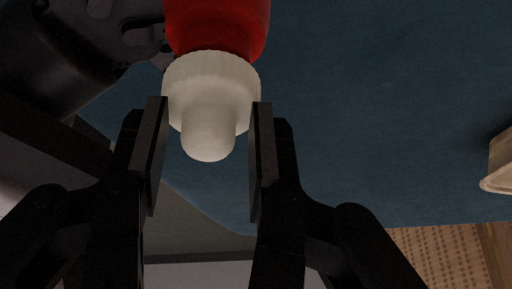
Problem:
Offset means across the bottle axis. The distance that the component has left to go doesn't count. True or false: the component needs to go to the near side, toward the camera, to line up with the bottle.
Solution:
True

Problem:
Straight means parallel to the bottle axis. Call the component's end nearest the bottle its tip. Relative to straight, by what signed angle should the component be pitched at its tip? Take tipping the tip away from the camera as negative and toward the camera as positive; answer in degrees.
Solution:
+9.4°
